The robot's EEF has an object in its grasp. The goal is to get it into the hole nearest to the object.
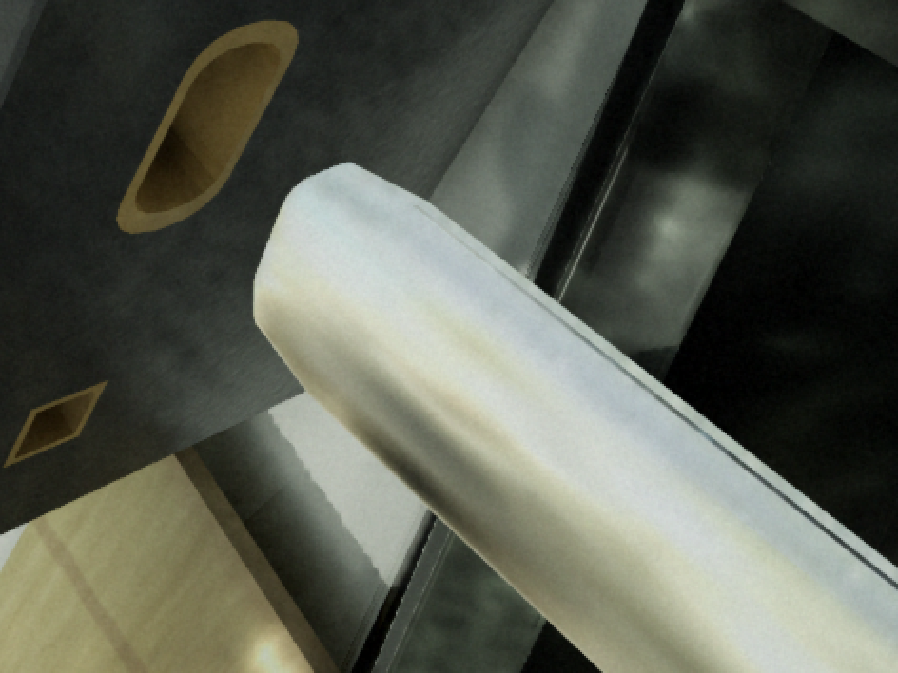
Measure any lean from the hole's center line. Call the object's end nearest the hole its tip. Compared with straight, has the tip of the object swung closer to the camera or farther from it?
farther
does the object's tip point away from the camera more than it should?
yes
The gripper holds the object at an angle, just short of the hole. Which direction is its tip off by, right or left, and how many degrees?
Left, 9 degrees
